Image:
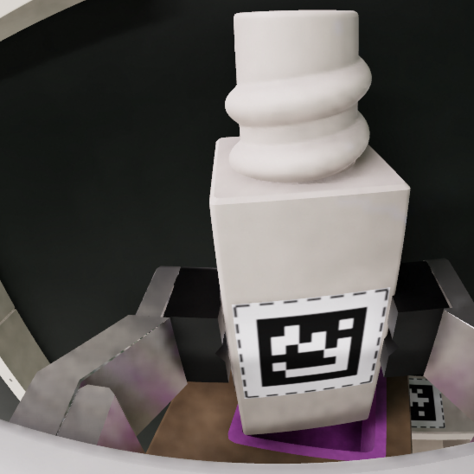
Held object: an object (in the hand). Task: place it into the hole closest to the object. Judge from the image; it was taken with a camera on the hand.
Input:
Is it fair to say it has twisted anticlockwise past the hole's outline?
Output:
Yes
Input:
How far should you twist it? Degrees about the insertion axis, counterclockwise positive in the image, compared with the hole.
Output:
-17
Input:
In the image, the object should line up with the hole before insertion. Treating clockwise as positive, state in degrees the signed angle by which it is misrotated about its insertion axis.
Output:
-17°
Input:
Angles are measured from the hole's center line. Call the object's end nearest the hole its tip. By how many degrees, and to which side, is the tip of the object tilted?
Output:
4° to the right
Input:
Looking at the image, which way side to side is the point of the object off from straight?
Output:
Right
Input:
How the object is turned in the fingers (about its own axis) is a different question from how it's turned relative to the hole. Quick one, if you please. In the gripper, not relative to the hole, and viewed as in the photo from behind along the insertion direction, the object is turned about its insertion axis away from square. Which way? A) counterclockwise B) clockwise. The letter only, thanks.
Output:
A
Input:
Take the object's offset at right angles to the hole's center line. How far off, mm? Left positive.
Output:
4.9 mm
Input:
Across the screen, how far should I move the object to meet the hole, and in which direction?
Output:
4.9 mm to the right
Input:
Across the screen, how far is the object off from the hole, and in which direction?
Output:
4.9 mm to the left
